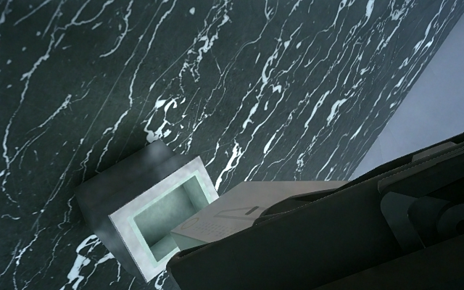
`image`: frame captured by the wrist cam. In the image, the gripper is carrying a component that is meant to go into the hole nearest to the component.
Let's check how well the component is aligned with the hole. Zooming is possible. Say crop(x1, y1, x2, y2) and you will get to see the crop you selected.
crop(20, 10, 300, 290)
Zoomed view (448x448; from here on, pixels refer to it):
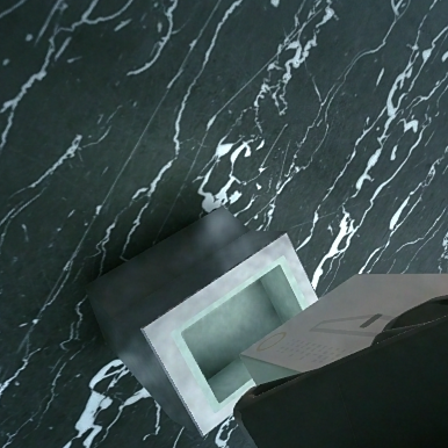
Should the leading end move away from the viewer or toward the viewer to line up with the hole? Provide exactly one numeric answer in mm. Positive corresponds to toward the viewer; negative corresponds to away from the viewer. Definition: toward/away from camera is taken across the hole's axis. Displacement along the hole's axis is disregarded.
-10.4
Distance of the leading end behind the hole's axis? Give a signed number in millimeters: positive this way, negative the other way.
-10.4
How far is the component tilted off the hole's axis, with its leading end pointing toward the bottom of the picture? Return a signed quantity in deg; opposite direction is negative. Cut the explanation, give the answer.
1
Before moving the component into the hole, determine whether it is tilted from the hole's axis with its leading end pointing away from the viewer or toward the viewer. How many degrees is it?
10° away
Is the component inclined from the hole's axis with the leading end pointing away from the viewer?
Yes
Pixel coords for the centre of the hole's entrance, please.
[250, 332]
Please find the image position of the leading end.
[322, 352]
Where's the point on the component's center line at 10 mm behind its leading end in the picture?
[334, 355]
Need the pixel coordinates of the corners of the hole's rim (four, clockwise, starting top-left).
[179, 333], [279, 263], [312, 331], [219, 404]
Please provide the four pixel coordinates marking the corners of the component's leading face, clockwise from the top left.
[237, 354], [356, 273], [398, 351], [286, 437]
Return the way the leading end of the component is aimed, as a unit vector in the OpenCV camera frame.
[-0.44, 0.07, 0.90]
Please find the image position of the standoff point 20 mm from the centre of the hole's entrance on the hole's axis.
[273, 338]
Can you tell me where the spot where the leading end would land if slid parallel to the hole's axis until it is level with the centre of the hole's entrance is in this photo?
[229, 327]
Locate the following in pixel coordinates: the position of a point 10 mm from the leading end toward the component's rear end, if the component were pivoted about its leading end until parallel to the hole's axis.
[338, 357]
